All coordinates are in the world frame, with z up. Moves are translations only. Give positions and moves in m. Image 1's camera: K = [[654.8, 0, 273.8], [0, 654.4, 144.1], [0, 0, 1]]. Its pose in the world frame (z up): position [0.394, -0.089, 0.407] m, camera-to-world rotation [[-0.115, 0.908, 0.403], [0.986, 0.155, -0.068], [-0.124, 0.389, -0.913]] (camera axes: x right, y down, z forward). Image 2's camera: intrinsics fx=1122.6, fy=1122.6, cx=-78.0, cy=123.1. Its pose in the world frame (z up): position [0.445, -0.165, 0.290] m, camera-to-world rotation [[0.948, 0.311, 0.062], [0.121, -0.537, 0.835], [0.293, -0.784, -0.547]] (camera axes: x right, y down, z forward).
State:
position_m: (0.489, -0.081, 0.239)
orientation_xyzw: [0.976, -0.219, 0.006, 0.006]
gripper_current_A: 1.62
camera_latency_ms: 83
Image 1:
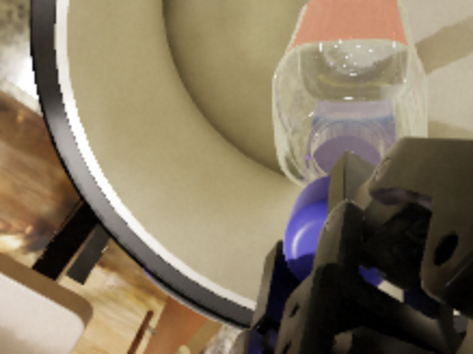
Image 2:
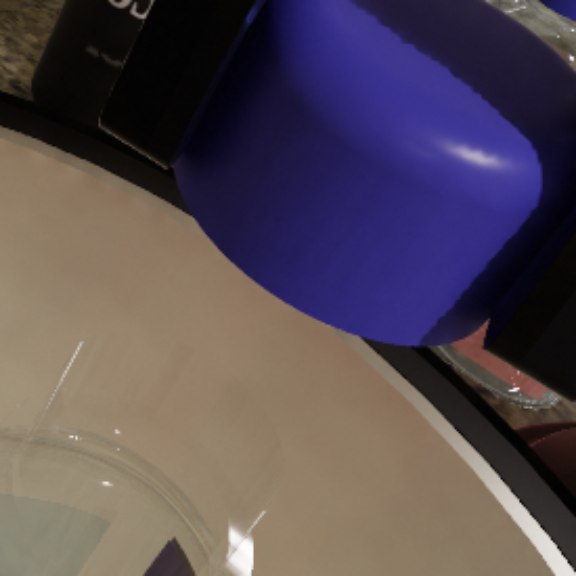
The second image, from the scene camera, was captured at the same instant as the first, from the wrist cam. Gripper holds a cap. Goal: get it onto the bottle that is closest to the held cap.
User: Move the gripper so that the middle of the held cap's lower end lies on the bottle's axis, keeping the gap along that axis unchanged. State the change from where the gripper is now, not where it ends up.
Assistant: (-0.002, 0.000, 0.000)
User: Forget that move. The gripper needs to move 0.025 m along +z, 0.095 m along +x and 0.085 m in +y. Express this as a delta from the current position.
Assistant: (0.095, 0.085, 0.025)
